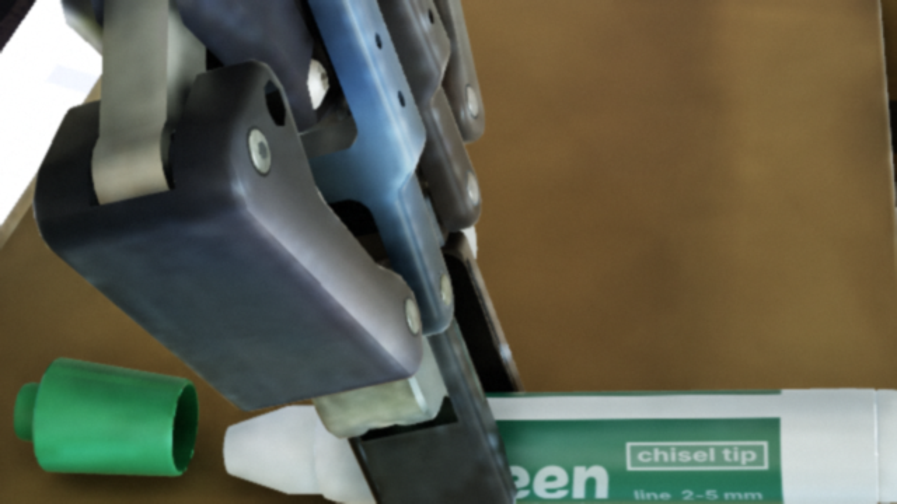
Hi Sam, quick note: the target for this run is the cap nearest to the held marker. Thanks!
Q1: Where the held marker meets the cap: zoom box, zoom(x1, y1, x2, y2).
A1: zoom(110, 244, 370, 504)
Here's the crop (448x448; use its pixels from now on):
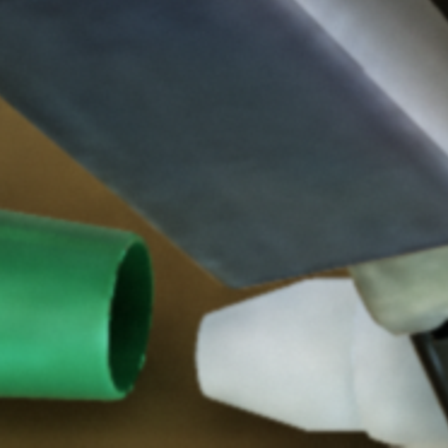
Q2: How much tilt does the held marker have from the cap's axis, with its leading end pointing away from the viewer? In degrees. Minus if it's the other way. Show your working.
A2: If it were straight, the held marker would be seen about 76° from end-on
It's seen about 72° from end-on
Its rear end leans 76 - 72 = 4° toward the viewer, so its leading end points away from the viewer
Answer: 4
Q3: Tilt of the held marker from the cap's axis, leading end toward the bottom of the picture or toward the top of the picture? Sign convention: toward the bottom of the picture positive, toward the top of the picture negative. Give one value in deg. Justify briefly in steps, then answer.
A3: Leading end at (209, 355)
10 mm back along its center line: (309, 354)
If it were straight, that would be at (310, 365)
The difference has a component of 10.9 px toward the top of the picture
At about 10.52 px/mm, that's 10.9 / 10.52 = 1.0 mm
Its rear end leans asin(1.0 / 10) = 6° that way, so its leading end points toward the bottom of the picture
Answer: 6
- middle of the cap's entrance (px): (130, 316)
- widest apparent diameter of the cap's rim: 152 px
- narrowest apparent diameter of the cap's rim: 41 px
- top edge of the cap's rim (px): (138, 240)
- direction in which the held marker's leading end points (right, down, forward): [-0.98, 0.03, 0.20]
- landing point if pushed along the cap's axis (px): (126, 346)
